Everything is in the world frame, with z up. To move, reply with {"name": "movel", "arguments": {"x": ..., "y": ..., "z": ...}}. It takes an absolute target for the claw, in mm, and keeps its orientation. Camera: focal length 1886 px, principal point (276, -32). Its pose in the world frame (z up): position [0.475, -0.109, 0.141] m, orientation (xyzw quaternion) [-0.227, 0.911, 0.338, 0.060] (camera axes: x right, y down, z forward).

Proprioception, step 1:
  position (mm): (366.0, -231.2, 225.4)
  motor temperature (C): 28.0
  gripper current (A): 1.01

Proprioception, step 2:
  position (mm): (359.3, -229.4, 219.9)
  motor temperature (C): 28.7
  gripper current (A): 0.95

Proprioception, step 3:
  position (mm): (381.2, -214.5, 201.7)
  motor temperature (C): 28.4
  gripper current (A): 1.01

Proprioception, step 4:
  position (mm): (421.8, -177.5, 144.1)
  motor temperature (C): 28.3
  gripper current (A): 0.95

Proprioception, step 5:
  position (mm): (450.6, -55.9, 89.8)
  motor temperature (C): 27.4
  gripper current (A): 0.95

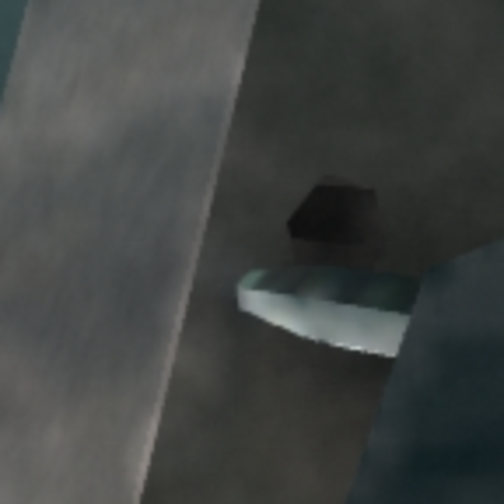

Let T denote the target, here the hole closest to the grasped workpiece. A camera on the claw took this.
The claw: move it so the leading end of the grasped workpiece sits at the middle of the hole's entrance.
{"name": "movel", "arguments": {"x": 447.2, "y": -56.2, "z": 83.3}}
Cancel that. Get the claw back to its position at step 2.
{"name": "movel", "arguments": {"x": 359.3, "y": -229.4, "z": 219.9}}
